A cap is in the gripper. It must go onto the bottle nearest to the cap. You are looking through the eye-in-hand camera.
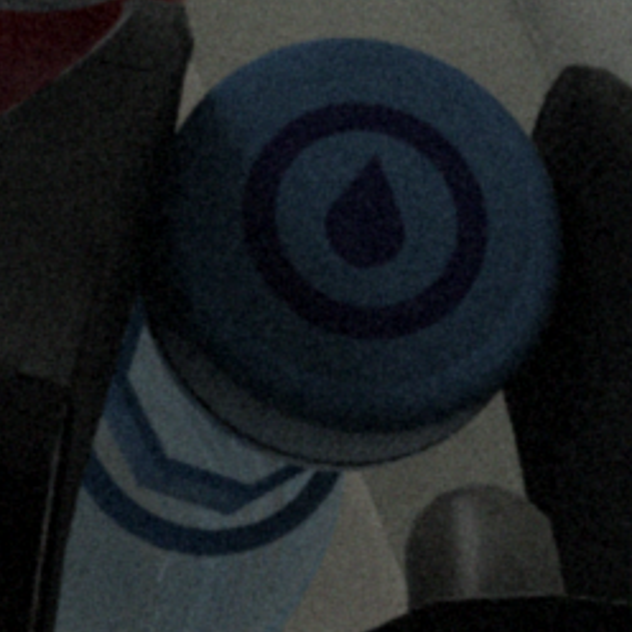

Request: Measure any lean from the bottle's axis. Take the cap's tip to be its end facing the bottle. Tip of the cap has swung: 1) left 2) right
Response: 2
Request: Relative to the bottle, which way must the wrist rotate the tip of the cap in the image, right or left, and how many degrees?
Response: Left, 8 degrees
